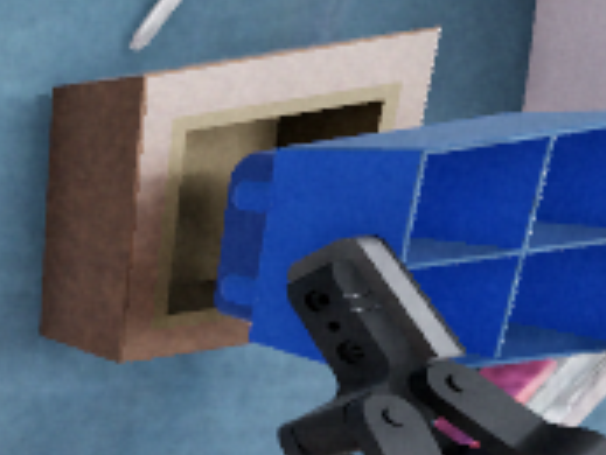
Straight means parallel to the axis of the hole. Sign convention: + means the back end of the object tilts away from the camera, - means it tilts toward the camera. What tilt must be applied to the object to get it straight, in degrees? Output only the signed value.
+4
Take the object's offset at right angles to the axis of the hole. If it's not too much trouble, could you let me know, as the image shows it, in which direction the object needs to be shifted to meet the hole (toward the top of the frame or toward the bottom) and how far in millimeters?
Toward the top of the frame, 3.9 mm
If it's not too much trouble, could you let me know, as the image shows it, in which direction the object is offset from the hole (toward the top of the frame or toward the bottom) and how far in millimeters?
Toward the bottom of the frame, 3.9 mm
